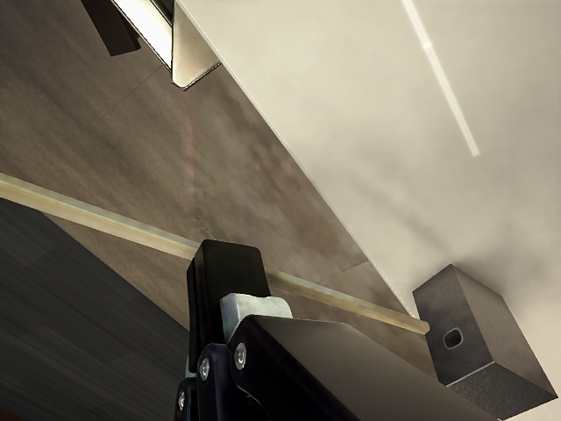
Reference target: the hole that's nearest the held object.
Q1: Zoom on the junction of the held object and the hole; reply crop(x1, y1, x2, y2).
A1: crop(390, 280, 490, 380)
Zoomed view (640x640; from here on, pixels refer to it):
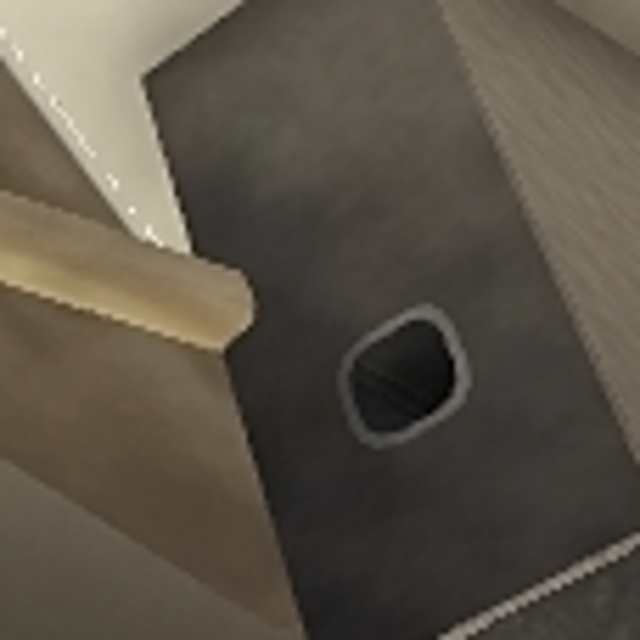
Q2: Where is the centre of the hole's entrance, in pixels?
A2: [401, 377]
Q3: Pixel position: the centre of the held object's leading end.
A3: [222, 309]
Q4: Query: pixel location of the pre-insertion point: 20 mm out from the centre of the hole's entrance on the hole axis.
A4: [193, 260]
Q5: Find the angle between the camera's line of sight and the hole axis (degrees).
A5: 44.0°
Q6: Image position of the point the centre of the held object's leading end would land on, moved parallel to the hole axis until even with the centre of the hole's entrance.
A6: [393, 404]
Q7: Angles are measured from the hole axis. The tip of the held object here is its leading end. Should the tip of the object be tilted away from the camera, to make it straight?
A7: No
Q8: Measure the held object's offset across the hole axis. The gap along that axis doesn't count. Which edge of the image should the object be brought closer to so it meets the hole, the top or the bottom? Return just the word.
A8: top
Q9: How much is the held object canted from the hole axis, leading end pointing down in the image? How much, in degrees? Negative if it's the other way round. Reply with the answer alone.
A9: -8.1
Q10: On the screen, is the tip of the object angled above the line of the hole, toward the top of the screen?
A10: Yes
